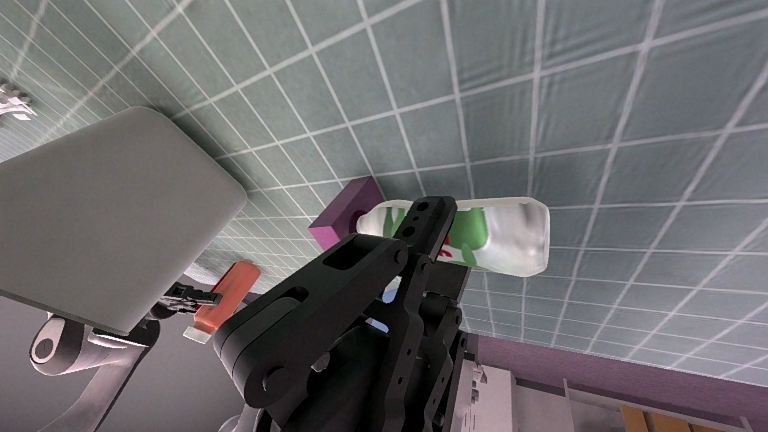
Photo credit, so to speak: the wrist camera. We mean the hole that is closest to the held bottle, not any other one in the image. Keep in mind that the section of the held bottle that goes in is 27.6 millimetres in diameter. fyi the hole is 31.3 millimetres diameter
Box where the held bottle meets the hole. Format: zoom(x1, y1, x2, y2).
zoom(320, 160, 480, 320)
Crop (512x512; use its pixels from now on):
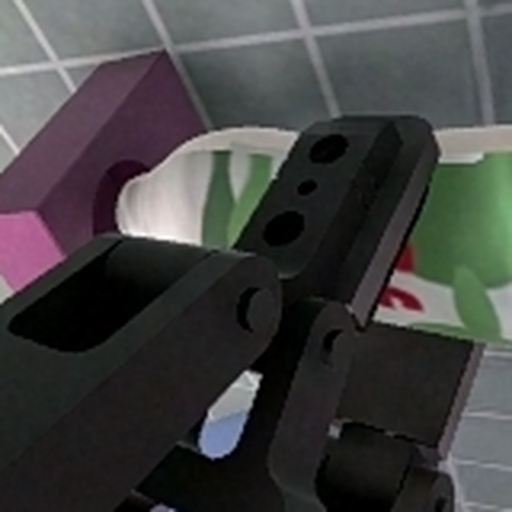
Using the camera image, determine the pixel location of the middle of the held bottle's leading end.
(139, 210)
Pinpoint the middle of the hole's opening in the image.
(134, 222)
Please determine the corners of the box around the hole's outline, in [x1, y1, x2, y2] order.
[92, 159, 170, 287]
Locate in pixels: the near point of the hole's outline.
(92, 226)
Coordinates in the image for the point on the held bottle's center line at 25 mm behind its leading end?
(219, 215)
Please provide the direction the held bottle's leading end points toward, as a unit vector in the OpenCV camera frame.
[-0.77, -0.02, 0.64]
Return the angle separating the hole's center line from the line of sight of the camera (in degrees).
52
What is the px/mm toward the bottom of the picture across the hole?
4.1
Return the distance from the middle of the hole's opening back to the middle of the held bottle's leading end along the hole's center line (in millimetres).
2
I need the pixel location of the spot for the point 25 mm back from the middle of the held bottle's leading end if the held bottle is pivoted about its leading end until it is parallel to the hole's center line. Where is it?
(227, 203)
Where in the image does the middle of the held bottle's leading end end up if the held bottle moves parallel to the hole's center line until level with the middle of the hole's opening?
(134, 211)
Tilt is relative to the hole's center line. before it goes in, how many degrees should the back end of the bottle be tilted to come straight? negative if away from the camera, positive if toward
-8°
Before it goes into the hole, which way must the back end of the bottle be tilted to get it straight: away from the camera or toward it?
The back end must be tilted 8° away from the camera.
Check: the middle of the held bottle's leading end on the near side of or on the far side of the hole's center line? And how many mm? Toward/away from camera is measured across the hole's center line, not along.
0 mm
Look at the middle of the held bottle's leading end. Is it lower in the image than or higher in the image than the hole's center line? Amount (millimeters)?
3 mm higher
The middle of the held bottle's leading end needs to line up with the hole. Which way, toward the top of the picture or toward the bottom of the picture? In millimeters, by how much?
3 mm down
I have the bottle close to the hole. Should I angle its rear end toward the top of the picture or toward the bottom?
Top
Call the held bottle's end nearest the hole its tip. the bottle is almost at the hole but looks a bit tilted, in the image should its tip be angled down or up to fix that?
its tip should be angled down.
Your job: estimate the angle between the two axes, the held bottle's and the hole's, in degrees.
10
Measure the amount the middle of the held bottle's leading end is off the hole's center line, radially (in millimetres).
3
